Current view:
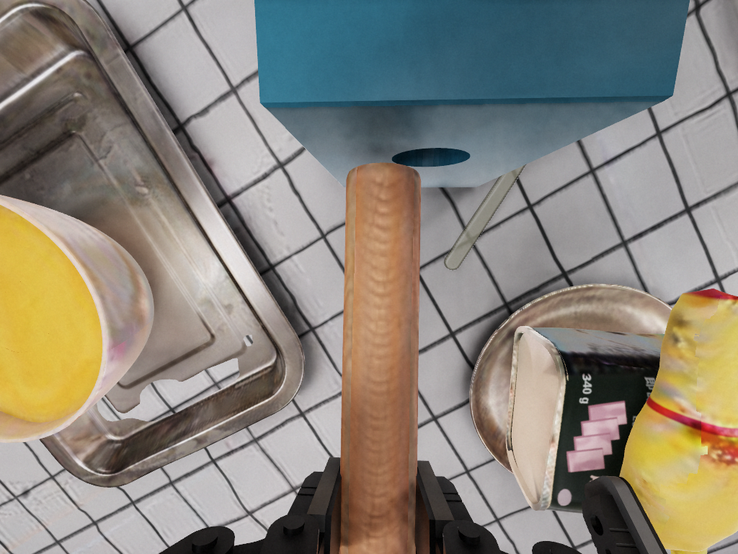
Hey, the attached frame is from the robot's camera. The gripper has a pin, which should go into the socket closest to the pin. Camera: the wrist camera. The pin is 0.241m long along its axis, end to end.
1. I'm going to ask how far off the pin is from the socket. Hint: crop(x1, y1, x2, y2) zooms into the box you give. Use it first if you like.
crop(260, 120, 630, 490)
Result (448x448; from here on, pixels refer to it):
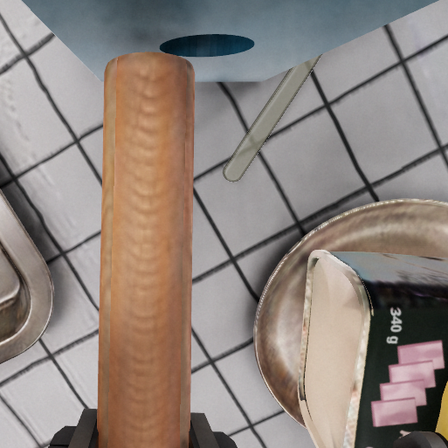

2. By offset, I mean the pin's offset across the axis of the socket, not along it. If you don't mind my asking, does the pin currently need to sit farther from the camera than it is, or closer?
farther

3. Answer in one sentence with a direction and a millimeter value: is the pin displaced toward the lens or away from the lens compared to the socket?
It is displaced 3 mm toward the lens.

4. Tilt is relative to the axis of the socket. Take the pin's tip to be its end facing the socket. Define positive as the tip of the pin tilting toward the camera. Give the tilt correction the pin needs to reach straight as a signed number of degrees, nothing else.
9

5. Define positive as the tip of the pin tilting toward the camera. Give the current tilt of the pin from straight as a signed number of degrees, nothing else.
-9
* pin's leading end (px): x=149, y=66
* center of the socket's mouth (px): x=205, y=47
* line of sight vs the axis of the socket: 77°
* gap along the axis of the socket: 6 mm
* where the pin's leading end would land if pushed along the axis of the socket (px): x=149, y=45
